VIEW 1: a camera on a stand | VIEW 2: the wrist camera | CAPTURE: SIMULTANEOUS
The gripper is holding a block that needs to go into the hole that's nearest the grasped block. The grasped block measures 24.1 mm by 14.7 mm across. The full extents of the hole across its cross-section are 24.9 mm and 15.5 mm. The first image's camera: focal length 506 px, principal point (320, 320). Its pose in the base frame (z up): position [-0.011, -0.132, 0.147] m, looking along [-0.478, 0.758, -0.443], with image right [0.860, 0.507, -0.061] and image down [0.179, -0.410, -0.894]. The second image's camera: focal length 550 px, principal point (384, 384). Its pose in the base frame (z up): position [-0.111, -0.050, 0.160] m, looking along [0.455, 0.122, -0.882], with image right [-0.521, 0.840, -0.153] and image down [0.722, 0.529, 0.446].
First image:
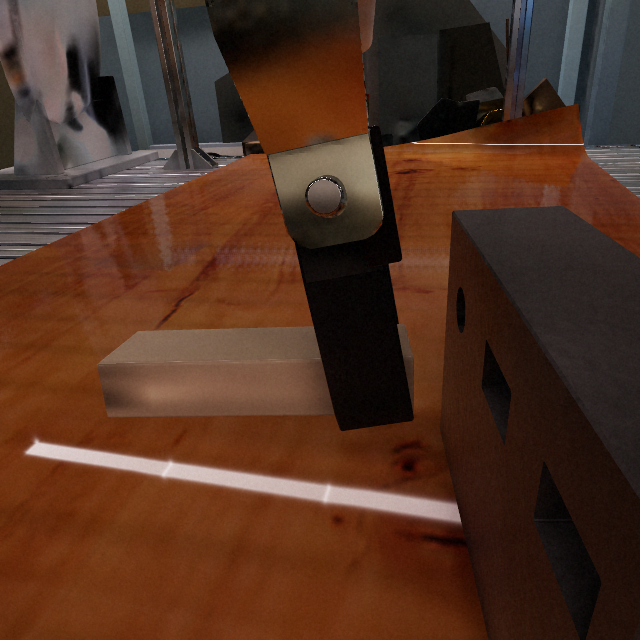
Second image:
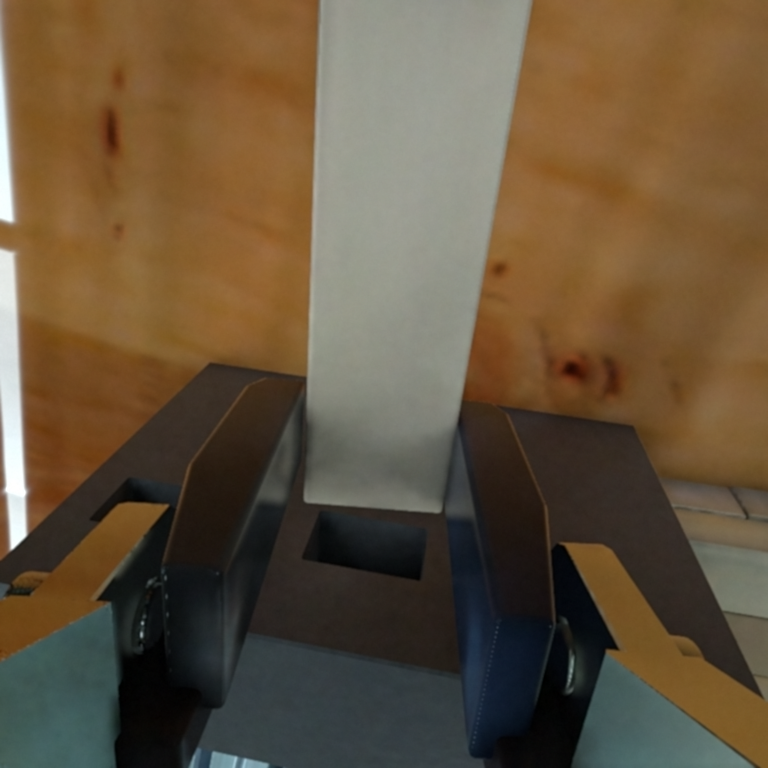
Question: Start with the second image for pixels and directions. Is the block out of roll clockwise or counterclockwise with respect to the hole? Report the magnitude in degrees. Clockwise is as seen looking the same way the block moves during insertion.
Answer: Counterclockwise, 8°

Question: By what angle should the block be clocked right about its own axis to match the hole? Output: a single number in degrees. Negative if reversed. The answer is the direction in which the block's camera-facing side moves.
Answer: -8

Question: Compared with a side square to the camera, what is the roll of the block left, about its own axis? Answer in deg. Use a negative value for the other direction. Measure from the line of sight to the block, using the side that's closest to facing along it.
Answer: -2

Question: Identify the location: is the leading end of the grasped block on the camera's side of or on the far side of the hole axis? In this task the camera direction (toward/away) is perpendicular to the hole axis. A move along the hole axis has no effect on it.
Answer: Camera's side

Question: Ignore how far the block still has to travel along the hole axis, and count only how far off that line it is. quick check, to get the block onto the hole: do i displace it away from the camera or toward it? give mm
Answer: away from the camera, 7 mm

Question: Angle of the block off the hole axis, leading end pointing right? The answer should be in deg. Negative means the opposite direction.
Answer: 0

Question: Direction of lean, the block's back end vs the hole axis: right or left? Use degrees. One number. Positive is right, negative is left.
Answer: 0
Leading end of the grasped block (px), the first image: (409, 366)
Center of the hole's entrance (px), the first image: (494, 389)
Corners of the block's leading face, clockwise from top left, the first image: (405, 323), (414, 357), (414, 415), (405, 372)
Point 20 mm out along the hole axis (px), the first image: (414, 390)
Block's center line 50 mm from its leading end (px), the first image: (215, 369)
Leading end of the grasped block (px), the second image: (373, 483)
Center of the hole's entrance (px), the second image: (367, 543)
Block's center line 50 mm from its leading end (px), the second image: (402, 203)
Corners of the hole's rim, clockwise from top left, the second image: (320, 510), (428, 528), (421, 581), (300, 559)
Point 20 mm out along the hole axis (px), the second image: (374, 467)
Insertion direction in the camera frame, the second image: [-0.09, 0.88, 0.46]
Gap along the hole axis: 21 mm
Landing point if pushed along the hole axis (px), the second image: (365, 567)
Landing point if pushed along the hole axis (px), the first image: (496, 364)
